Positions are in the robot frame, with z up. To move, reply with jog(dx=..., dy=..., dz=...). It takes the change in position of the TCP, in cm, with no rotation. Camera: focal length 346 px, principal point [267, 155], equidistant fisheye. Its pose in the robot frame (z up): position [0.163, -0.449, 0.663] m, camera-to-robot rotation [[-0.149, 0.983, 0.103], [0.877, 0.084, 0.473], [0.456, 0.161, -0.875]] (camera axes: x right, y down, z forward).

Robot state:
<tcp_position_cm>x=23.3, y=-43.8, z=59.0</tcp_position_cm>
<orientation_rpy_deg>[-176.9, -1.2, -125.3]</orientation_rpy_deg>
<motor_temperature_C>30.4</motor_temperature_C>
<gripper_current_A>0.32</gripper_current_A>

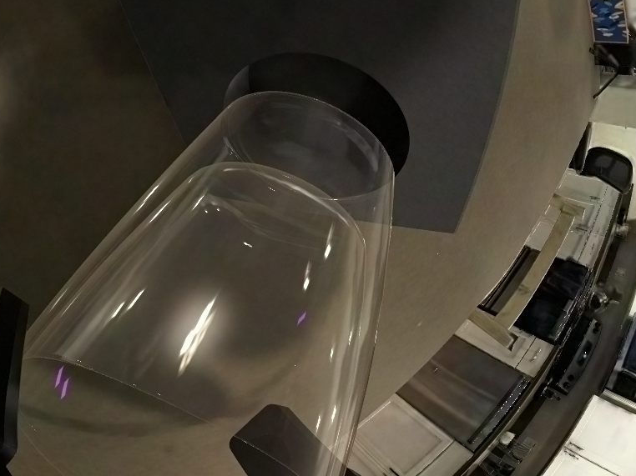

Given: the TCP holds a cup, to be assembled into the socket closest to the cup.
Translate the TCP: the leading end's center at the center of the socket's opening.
jog(dx=-0.6, dy=0.7, dz=-0.8)
